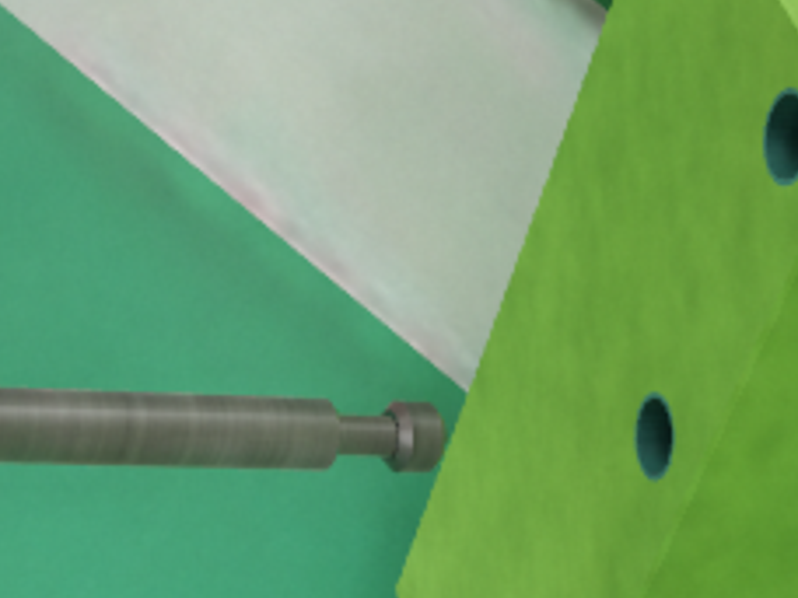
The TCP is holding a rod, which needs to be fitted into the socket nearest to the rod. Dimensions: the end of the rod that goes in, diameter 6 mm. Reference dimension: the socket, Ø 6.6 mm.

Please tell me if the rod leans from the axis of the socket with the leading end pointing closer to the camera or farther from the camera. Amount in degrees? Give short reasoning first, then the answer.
If it were straight, the rod would be seen about 70° from end-on
It's seen about 62° from end-on
Its rear end leans 70 - 62 = 8° closer to the camera, so its leading end points farther from the camera
Final answer: Farther, 8°

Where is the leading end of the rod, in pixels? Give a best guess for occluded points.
(433, 437)

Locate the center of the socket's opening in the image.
(654, 436)

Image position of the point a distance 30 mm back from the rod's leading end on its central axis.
(97, 427)

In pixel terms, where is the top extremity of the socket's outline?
(654, 397)

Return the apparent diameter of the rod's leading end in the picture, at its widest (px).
72 px

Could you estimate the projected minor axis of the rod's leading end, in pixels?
34 px

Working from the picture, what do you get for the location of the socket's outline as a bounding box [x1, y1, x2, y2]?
[637, 397, 671, 475]

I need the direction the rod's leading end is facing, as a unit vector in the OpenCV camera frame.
[0.95, 0.05, 0.32]

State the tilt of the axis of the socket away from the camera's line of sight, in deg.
64°

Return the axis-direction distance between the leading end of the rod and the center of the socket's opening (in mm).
19.0 mm

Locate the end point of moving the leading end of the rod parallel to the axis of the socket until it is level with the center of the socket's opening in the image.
(646, 443)

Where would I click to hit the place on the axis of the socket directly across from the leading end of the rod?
(440, 430)
